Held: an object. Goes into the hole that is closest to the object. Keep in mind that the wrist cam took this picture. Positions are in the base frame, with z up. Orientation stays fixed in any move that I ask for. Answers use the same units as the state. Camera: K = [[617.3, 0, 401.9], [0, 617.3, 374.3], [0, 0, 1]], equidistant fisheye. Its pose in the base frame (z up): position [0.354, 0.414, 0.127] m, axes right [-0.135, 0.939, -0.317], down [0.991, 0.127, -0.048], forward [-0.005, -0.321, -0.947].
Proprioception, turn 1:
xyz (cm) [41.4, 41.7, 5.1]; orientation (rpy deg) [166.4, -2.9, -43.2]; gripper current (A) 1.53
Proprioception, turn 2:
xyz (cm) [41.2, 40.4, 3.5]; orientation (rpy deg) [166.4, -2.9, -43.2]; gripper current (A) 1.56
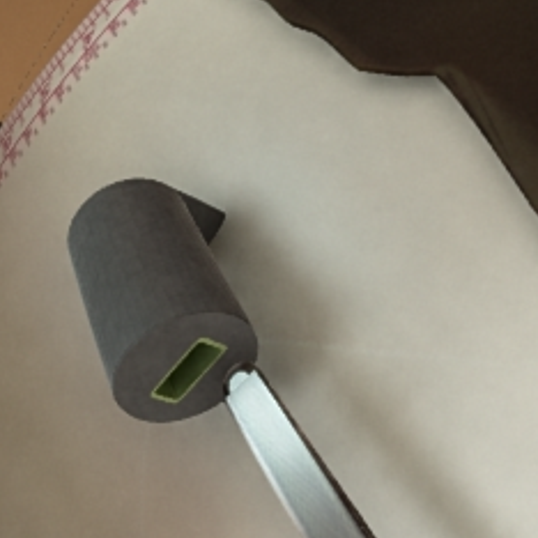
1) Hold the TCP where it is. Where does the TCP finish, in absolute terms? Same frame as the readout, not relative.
[41.2, 40.4, 3.5]
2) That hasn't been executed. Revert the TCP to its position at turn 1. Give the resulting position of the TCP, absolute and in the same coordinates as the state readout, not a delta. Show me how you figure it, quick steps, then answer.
Now at [41.2, 40.4, 3.5]
Move by [0.2, 1.3, 1.6]
x: 41.2 + 0.2 = 41.4
y: 40.4 + 1.3 = 41.7
z: 3.5 + 1.6 = 5.1
Answer: [41.4, 41.7, 5.1]
